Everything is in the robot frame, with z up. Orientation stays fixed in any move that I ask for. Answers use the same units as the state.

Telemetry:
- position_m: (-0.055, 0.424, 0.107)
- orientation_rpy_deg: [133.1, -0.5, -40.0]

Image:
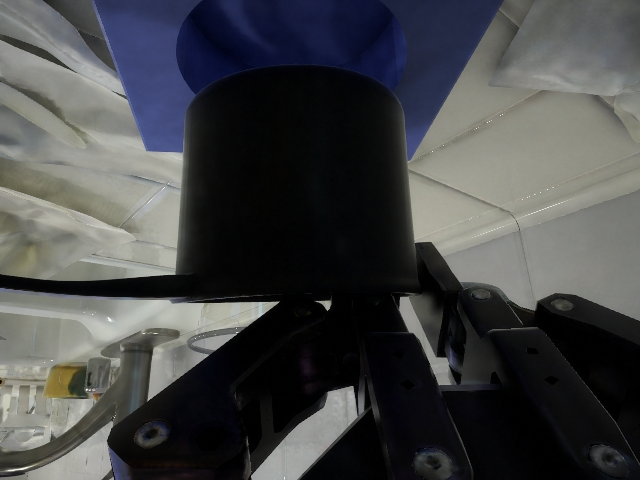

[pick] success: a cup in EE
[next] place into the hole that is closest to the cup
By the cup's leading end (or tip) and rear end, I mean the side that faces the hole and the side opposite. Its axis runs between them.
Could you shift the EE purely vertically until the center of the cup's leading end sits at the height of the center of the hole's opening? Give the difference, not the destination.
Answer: (0.000, 0.000, -0.012)

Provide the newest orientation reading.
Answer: [133.1, -0.5, -40.0]
